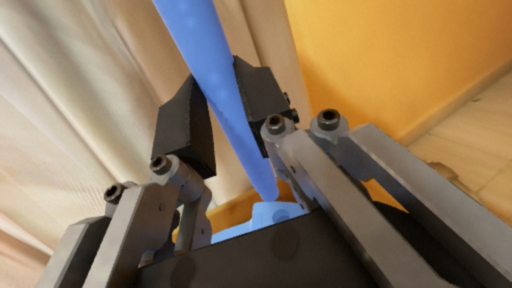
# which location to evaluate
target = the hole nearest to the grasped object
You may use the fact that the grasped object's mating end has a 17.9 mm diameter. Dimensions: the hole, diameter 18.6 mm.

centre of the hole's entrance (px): [281, 217]
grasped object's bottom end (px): [269, 193]
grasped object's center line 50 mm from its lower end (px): [256, 164]
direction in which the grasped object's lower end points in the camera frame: [0.26, 0.64, 0.72]
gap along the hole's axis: 31 mm
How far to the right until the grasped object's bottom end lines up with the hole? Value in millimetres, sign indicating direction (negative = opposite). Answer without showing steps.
1
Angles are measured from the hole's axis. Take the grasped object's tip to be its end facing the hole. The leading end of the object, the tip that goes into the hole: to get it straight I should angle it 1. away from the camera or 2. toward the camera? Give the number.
2
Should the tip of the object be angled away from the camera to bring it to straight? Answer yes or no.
no
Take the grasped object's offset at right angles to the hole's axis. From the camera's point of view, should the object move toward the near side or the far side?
Toward the near side.
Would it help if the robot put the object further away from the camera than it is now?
No
